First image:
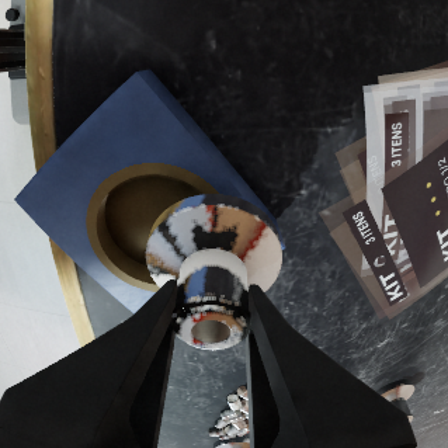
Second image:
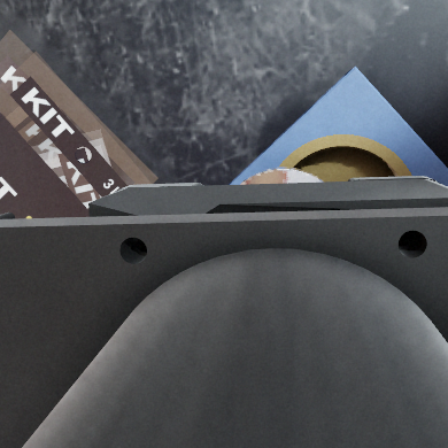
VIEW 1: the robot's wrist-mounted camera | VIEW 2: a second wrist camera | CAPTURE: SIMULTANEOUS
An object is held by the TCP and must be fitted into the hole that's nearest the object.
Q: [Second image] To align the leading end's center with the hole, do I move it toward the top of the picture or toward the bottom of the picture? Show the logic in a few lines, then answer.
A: Leading end at (283, 230), hole at (341, 211)
Gap along the axis ≈ 17.8 mm
Pushed straight in, it lands at (284, 220)
Its miss has a component of 9.8 px toward the bottom of the picture
Scale that way ≈ 2.03 px/mm
Offset = 9.8 / 2.03 = 4.8 mm
Final answer: up

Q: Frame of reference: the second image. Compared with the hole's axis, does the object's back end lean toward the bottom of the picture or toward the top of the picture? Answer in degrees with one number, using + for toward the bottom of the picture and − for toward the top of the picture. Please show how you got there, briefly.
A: Leading end at (283, 230)
10 mm back along its center line: (282, 235)
If it were straight, that would be at (282, 237)
The difference has a component of 2.0 px toward the top of the picture
At about 2.29 px/mm, that's 2.0 / 2.29 = 0.9 mm
Its back end leans asin(0.9 / 10) = 5° that way, so its leading end points toward the bottom of the picture
Final answer: -5
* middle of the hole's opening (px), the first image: (157, 235)
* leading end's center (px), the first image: (214, 251)
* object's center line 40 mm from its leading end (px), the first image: (211, 325)
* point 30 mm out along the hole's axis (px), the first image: (146, 273)
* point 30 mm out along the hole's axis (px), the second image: (347, 229)
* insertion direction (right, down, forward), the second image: [0.08, -0.17, 0.98]
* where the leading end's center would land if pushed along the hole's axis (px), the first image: (214, 231)

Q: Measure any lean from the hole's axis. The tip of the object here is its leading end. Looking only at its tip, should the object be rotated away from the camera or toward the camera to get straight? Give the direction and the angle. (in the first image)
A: Away from the camera, 5°

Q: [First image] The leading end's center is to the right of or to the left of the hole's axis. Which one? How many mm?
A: right, 26.3 mm

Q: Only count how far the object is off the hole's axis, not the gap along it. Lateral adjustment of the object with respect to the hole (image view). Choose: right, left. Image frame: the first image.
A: Left
